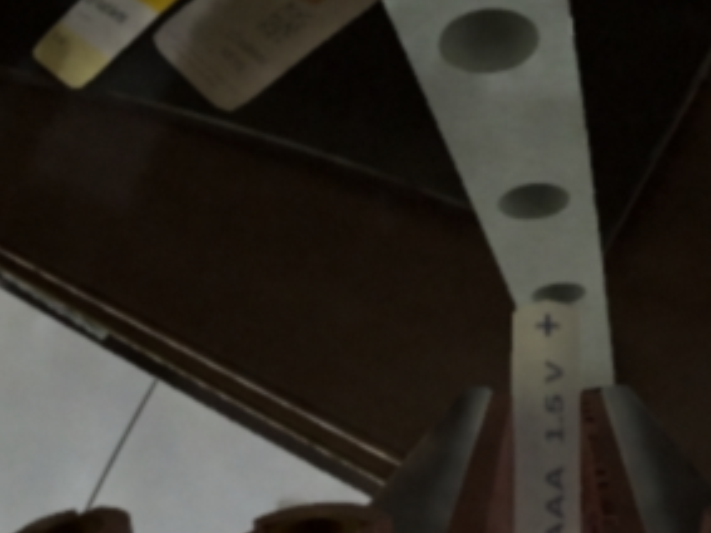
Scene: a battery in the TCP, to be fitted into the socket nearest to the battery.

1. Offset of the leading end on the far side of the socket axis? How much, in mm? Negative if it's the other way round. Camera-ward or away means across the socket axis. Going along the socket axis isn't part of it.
-2.5

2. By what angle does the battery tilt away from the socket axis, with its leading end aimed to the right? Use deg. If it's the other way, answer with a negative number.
+5.9

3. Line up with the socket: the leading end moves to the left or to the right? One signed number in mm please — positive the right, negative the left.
0.0

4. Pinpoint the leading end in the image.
(546, 306)

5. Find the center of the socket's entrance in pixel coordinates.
(533, 202)

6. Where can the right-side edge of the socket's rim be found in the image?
(570, 198)

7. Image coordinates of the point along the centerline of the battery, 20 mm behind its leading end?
(547, 431)

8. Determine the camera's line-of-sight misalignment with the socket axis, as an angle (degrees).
59.7

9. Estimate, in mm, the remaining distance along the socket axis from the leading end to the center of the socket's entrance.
20.5 mm

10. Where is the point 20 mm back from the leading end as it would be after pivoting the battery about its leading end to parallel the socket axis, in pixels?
(561, 431)

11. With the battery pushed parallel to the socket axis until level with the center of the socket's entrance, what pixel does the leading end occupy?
(532, 194)
